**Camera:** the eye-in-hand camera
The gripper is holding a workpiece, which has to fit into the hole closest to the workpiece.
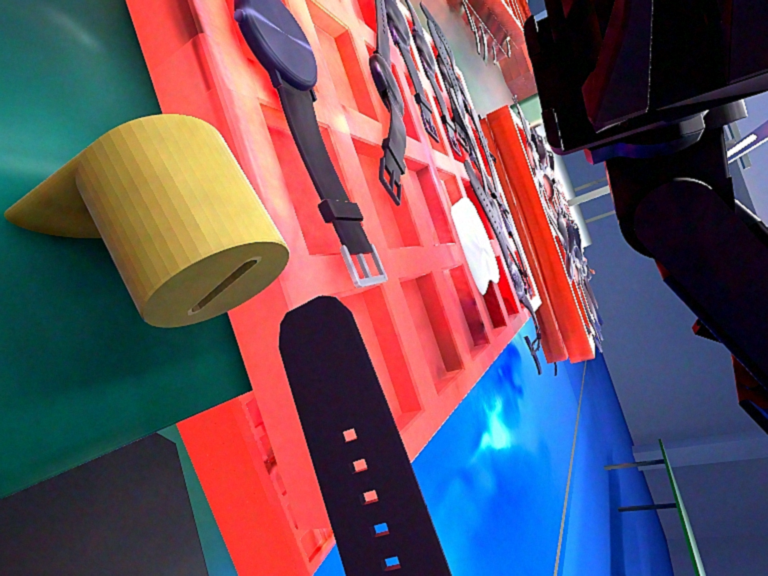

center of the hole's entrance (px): [221, 286]
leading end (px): [305, 304]
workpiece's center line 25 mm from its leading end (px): [340, 411]
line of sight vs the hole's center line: 68°
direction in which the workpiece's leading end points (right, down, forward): [-0.35, -0.91, 0.25]
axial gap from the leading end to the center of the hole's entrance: 16 mm
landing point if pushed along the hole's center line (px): [272, 248]
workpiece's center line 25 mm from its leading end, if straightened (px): [362, 401]

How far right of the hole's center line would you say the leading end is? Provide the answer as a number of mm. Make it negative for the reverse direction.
14

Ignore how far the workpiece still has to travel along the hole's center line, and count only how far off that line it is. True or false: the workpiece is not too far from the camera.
True

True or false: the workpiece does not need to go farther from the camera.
False

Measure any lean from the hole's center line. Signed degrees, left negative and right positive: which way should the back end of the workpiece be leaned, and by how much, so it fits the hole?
+11°

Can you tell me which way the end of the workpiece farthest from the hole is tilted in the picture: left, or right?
Left
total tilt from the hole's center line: 11°
